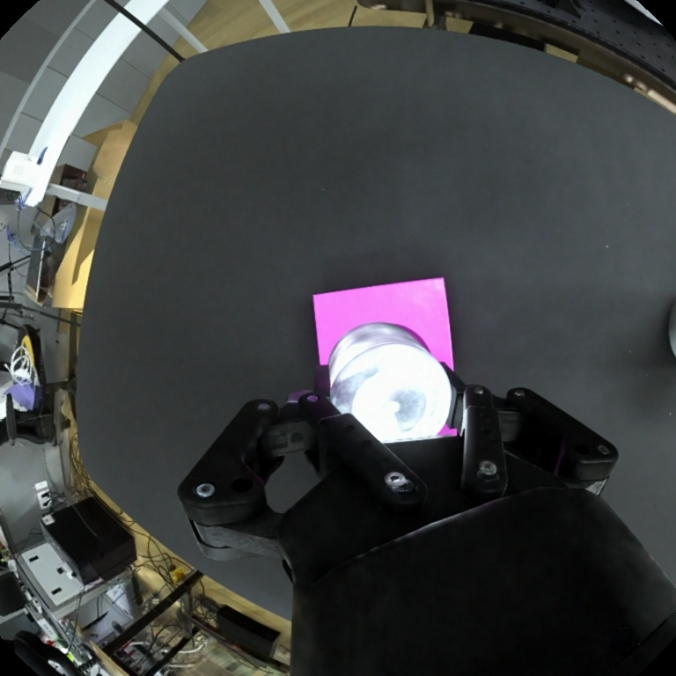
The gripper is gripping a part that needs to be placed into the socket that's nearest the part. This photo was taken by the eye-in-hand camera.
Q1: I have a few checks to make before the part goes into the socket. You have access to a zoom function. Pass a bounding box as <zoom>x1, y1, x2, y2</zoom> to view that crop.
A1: <zoom>310, 280, 510, 480</zoom>
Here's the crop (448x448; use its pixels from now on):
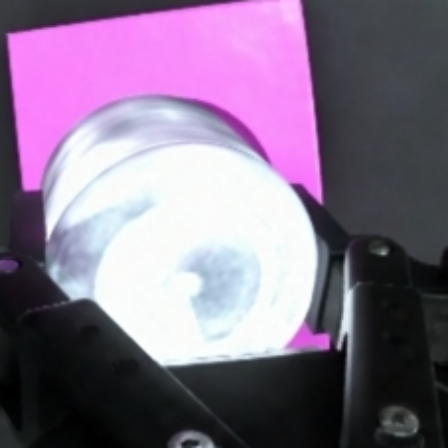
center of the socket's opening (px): (169, 207)
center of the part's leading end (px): (142, 209)
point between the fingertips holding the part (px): (155, 216)
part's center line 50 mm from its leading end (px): (178, 294)
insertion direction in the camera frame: [0.28, -0.02, 0.96]
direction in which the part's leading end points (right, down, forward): [-0.04, -0.24, 0.97]
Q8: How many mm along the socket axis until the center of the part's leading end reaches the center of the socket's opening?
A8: Unclear from nearly end-on: roughly 17 to 39 mm. A look from the side would help.
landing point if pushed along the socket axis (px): (154, 199)
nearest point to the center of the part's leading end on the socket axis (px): (158, 218)
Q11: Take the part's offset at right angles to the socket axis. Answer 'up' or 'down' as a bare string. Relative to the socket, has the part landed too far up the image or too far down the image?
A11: up
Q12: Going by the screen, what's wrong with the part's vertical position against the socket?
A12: It's high
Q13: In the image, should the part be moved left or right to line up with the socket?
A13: Right
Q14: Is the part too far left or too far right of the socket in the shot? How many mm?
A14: Left, 4 mm
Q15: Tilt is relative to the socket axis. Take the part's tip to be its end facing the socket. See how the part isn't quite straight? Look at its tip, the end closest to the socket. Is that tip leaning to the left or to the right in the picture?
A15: Left
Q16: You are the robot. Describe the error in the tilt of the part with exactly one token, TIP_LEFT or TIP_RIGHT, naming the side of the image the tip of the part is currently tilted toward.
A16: TIP_LEFT
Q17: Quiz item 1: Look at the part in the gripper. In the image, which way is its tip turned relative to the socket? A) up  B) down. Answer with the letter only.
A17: A
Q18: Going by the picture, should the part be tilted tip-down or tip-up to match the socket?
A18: tip-down
